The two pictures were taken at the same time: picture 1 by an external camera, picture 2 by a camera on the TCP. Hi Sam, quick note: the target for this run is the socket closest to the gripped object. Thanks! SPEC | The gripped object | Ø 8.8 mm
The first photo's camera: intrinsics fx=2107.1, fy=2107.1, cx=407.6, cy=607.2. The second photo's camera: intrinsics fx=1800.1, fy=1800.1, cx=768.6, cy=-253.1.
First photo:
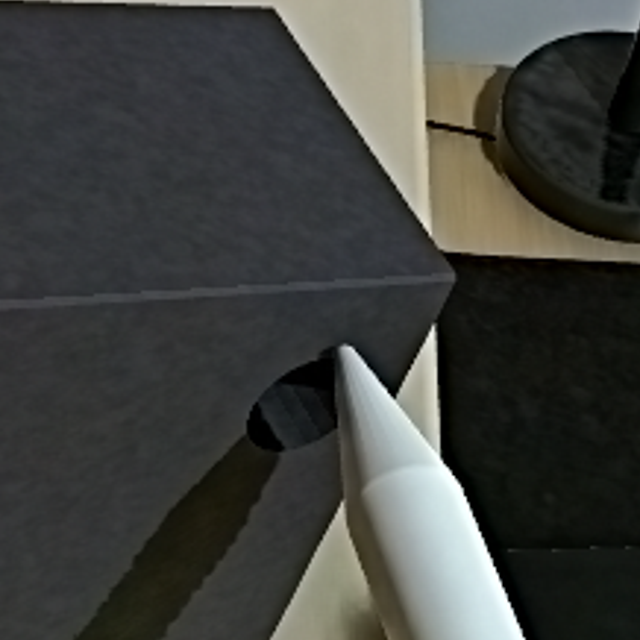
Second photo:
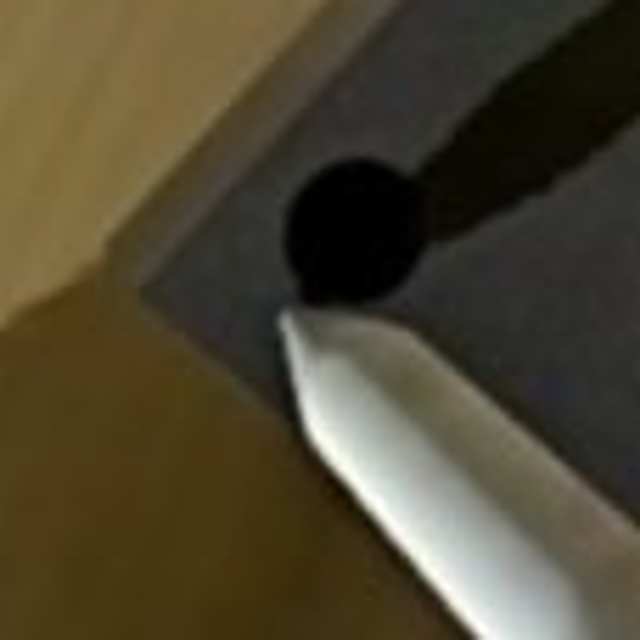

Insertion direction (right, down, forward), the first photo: [-0.46, -0.76, 0.46]
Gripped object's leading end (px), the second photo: (292, 314)
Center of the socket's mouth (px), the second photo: (356, 231)
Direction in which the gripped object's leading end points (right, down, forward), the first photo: [-0.29, -0.75, 0.59]
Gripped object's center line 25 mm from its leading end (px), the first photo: (436, 590)
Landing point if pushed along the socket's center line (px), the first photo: (336, 340)
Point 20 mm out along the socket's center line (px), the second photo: (416, 265)
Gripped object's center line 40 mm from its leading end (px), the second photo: (514, 540)
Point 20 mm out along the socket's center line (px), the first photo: (421, 592)
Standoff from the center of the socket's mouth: 1.0 mm
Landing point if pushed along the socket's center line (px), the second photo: (290, 312)

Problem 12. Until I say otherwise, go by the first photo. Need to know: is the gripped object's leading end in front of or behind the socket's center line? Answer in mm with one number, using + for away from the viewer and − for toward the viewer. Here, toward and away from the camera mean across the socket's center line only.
-5.5

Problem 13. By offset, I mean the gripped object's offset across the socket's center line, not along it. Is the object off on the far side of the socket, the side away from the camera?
No
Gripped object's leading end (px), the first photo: (342, 350)
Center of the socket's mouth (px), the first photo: (306, 405)

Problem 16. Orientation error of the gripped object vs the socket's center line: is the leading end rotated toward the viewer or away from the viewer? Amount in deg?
Away, 9°

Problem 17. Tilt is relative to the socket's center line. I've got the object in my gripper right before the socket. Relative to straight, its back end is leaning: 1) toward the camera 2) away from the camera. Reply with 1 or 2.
1
